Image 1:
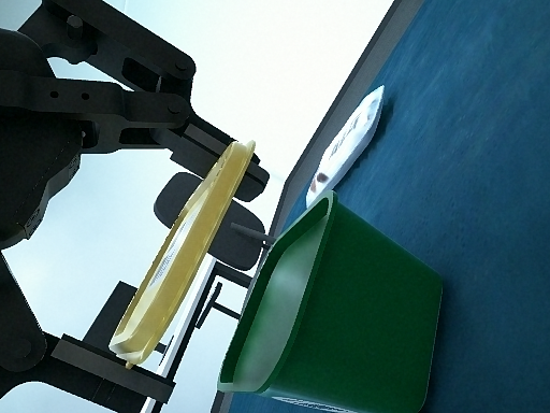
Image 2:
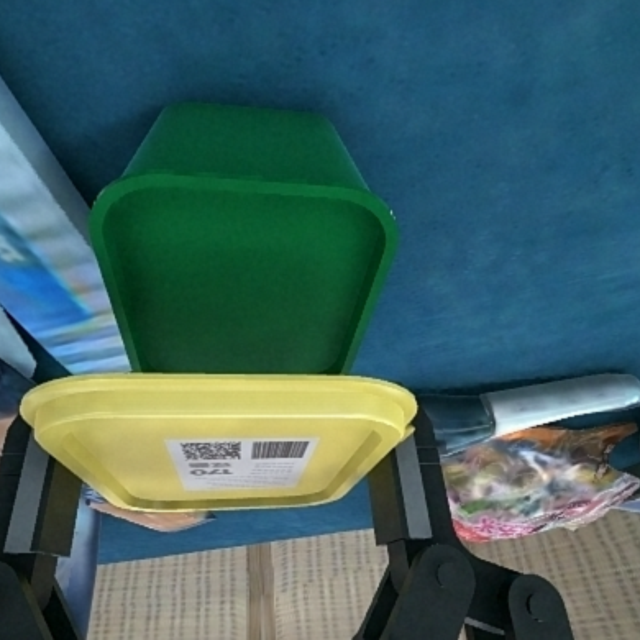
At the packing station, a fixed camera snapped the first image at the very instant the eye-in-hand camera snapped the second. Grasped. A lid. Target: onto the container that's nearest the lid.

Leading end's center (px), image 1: [182, 257]
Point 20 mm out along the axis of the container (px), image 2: [245, 378]
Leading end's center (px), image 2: [230, 453]
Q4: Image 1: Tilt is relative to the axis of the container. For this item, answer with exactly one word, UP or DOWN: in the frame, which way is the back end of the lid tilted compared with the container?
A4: UP
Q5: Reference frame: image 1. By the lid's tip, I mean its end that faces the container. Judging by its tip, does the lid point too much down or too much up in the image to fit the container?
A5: down
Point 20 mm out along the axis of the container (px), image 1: [222, 274]
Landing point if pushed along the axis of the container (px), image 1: [273, 299]
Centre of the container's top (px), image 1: [269, 295]
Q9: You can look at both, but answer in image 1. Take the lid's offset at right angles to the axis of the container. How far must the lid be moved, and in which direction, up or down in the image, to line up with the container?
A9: 0.7 mm up
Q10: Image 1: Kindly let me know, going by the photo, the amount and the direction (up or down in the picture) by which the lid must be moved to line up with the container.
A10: Up, 0.7 mm
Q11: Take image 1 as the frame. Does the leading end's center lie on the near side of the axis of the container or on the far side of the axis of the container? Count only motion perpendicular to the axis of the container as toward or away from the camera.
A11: Near side
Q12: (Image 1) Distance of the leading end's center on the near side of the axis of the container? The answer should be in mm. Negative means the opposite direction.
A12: 10.2
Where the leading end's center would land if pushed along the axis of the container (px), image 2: [233, 337]
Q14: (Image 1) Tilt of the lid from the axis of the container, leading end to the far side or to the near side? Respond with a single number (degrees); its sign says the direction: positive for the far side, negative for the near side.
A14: 7
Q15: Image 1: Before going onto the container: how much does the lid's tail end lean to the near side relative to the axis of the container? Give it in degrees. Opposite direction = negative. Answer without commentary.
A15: 7
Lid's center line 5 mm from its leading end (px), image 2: [230, 473]
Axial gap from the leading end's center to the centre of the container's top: 36.1 mm
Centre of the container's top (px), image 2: [245, 318]
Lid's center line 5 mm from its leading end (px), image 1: [170, 251]
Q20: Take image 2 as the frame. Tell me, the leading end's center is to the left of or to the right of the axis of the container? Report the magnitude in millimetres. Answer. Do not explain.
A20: 3.4 mm left
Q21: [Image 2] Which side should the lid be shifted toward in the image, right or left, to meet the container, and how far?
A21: Right, 3.4 mm
